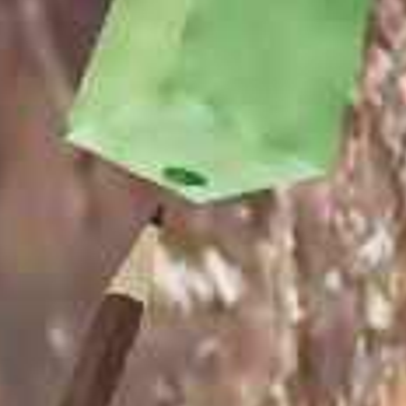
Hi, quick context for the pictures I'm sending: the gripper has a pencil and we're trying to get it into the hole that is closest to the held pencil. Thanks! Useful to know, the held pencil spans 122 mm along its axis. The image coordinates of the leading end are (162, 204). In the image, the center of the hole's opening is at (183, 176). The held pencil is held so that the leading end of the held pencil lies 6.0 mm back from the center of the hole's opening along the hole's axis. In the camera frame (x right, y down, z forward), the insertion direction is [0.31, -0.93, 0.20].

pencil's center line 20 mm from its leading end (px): (116, 325)
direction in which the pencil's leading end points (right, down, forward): [0.34, -0.89, 0.30]
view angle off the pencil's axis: 67 deg
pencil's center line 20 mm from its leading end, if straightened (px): (120, 329)
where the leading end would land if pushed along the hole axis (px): (174, 169)
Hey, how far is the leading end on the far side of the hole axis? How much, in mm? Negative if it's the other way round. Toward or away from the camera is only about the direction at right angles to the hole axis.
-2.0
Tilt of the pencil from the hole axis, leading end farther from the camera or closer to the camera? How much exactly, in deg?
6 deg farther
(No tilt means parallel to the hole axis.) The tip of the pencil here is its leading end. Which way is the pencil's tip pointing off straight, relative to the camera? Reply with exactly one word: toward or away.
away
